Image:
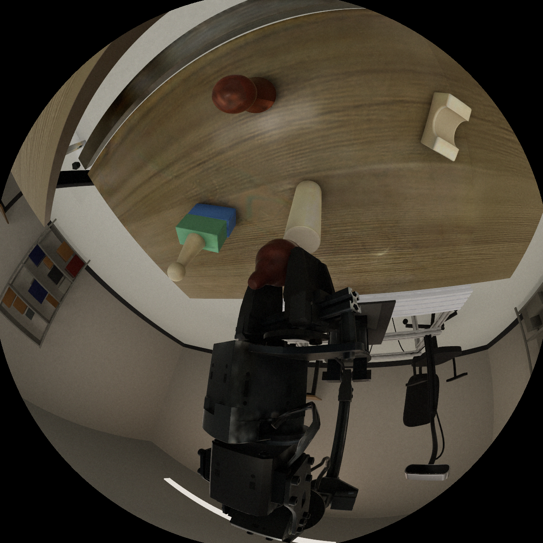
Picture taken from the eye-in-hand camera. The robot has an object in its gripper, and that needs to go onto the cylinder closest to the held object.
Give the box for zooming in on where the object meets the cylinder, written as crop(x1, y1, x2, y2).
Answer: crop(180, 160, 340, 320)
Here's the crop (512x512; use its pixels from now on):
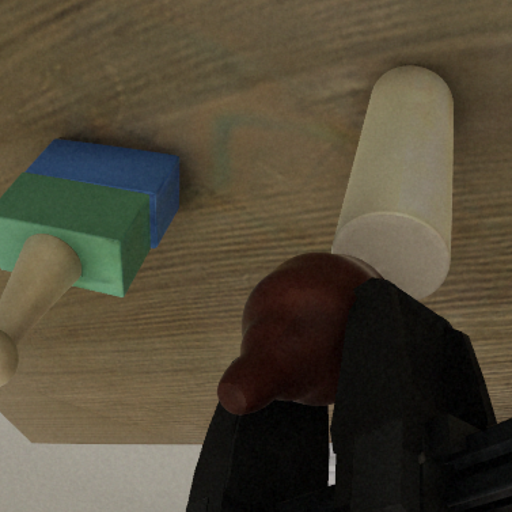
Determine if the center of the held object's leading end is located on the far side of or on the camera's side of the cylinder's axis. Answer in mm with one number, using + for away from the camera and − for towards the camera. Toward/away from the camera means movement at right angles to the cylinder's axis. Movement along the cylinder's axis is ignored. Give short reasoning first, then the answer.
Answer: Leading end at (346, 305), cylinder at (390, 262)
Gap along the axis ≈ 13.8 mm
Pushed straight on, it lands at (355, 266)
Its miss has a component of 10.3 px away from the camera
Scale that way ≈ 3.03 px/mm
Offset = 10.3 / 3.03 = 3.4 mm
=> 3.4
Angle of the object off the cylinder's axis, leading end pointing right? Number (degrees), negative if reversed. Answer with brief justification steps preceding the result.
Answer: Leading end at (346, 305)
30 mm back along its center line: (276, 362)
If it were straight, that would be at (324, 409)
The difference has a component of 54.4 px left
At about 5.01 px/mm, that's 54.4 / 5.01 = 10.9 mm
Its tail end leans asin(10.9 / 30) = 21° that way, so its leading end points right
=> 21
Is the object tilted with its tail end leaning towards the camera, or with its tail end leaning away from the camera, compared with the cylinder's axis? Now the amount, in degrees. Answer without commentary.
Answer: towards, 17°
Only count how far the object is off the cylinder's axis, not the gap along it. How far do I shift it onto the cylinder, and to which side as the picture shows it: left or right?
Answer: 8.3 mm to the right
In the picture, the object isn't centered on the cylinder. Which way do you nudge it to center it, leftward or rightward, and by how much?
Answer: Rightward, 8.3 mm
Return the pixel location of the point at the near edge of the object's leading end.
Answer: (360, 257)
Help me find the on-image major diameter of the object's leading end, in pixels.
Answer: 111 px
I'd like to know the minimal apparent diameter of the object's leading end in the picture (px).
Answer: 89 px
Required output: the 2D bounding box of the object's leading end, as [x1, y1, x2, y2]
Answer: [299, 252, 398, 355]
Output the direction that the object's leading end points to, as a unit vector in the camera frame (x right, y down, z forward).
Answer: [0.53, -0.44, 0.73]
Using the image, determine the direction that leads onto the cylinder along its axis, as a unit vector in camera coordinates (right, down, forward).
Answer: [0.21, -0.75, 0.62]
